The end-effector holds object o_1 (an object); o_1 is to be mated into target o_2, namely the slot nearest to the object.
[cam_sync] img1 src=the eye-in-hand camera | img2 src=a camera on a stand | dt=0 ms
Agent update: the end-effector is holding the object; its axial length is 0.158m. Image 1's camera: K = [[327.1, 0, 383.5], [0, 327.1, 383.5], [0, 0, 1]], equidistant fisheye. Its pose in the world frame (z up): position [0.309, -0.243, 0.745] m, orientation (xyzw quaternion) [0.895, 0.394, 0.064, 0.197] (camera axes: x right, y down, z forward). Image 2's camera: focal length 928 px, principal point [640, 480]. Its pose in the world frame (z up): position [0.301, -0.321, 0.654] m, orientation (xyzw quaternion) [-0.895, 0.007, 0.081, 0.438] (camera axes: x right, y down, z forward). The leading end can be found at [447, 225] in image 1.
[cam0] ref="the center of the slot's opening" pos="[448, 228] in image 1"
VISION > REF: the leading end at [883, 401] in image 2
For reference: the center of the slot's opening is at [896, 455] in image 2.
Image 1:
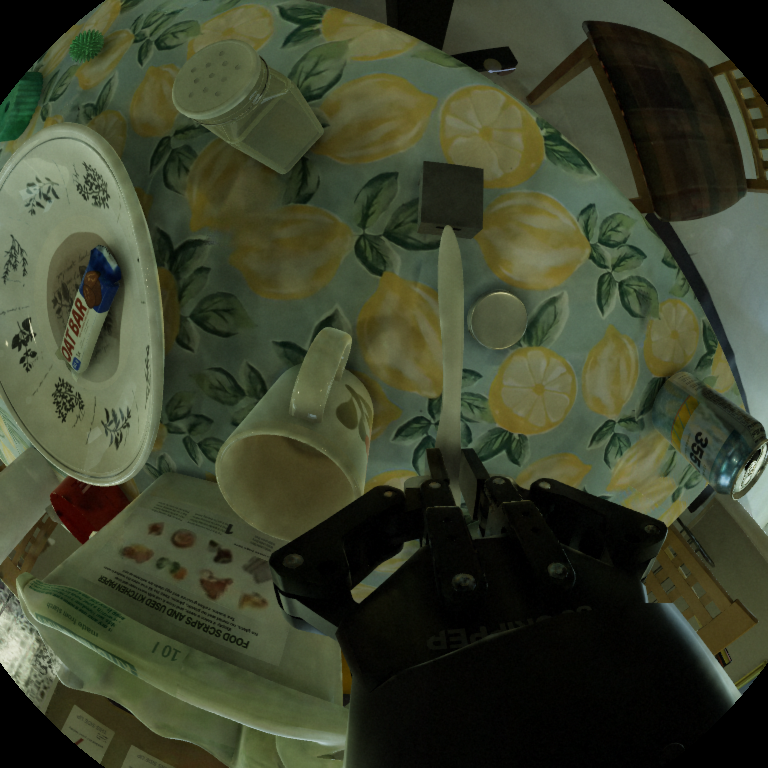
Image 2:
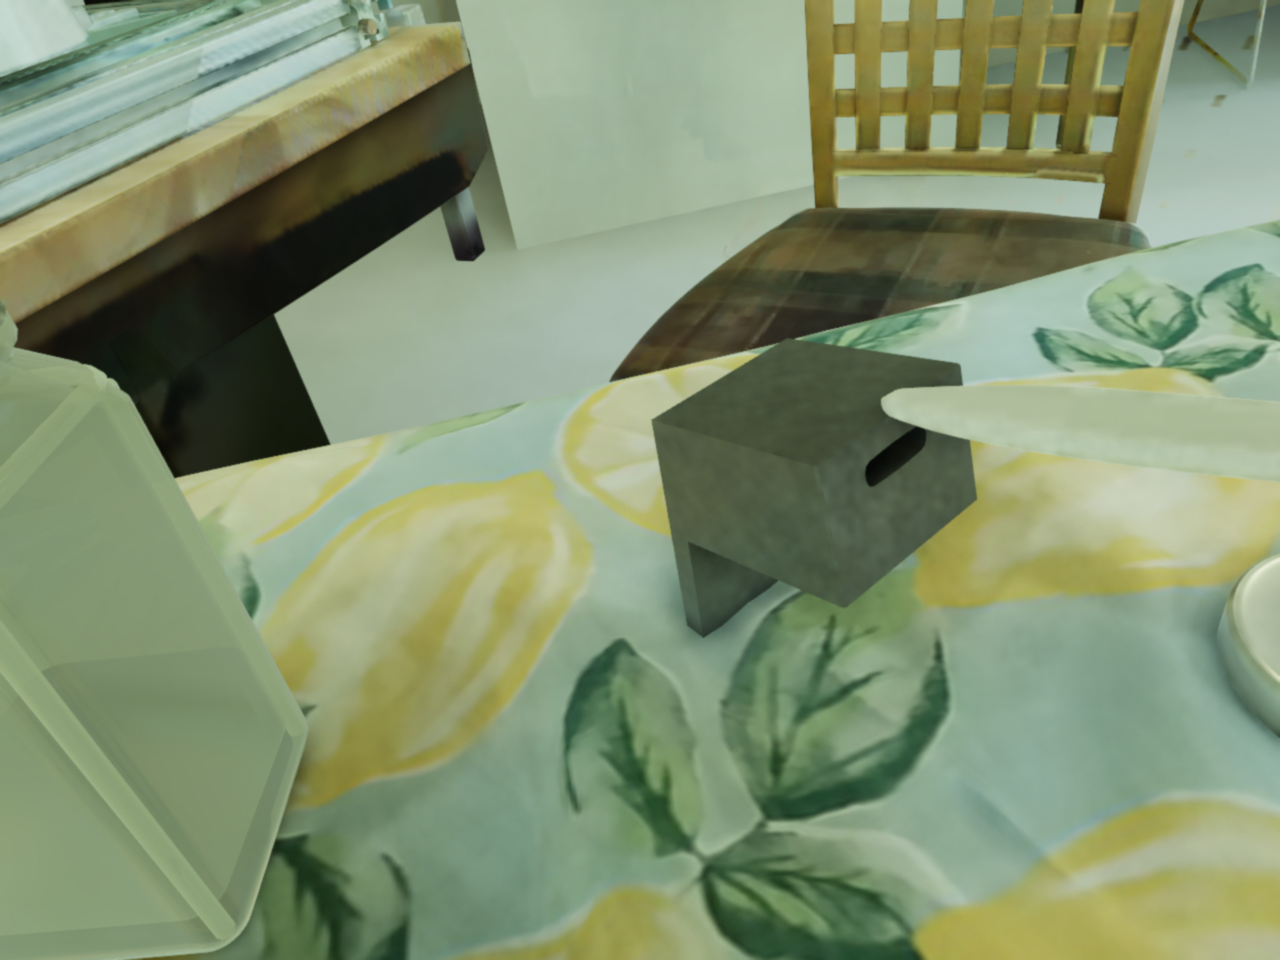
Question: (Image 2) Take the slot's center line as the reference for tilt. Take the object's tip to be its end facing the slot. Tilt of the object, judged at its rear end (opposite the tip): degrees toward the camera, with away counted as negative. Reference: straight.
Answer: -4°

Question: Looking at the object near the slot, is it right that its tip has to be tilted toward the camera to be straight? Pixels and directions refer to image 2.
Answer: No

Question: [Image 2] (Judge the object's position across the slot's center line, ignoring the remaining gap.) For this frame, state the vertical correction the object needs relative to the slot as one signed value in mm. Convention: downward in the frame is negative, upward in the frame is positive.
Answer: -7 mm

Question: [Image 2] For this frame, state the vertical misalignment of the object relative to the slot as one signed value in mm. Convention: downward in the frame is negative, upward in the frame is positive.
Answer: +7 mm

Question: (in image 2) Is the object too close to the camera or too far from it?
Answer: Too close

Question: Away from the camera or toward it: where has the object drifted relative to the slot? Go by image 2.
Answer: Toward it

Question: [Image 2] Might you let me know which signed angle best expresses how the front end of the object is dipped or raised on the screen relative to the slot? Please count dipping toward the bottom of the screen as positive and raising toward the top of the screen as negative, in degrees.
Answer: +4°

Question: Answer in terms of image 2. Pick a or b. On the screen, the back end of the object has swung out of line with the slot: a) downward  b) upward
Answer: b
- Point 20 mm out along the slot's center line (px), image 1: [446, 265]
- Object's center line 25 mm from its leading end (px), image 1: [450, 275]
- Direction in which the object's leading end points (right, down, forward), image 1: [-0.04, -0.98, -0.19]
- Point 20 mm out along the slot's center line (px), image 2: [1029, 488]
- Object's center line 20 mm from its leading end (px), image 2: [1030, 417]
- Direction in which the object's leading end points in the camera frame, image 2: [-0.66, -0.16, 0.73]
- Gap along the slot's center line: 1 mm
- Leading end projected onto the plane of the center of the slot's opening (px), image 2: [876, 399]
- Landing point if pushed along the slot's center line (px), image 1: [447, 223]

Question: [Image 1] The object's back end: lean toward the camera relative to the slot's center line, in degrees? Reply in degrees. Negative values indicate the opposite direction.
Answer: 0
